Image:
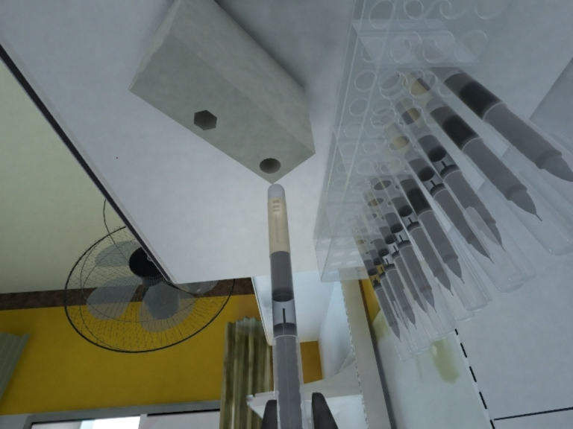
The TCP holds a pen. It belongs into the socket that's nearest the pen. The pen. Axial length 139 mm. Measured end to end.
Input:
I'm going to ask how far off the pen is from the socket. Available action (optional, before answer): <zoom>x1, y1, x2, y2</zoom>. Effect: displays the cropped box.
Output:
<zoom>200, 140, 310, 250</zoom>
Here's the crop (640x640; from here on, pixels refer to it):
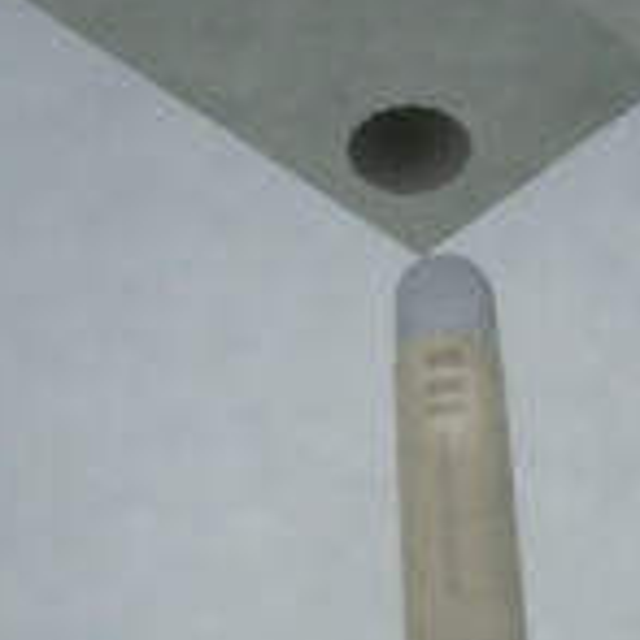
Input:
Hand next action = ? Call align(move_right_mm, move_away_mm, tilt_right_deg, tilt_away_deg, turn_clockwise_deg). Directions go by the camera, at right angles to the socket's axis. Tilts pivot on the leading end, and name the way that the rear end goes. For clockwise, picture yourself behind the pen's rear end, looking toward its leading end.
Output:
align(-2.5, -8.1, -1, 0, 0)
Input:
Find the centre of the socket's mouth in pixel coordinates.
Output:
[410, 151]
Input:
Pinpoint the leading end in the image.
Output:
[442, 278]
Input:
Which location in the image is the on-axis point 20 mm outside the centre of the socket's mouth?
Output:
[416, 309]
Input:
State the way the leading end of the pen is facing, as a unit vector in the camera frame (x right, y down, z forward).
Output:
[-0.07, -0.79, 0.60]
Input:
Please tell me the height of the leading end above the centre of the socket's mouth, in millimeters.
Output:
9.0
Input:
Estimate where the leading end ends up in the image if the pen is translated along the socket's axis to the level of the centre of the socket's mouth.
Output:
[438, 210]
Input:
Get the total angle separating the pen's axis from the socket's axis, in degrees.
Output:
0.6
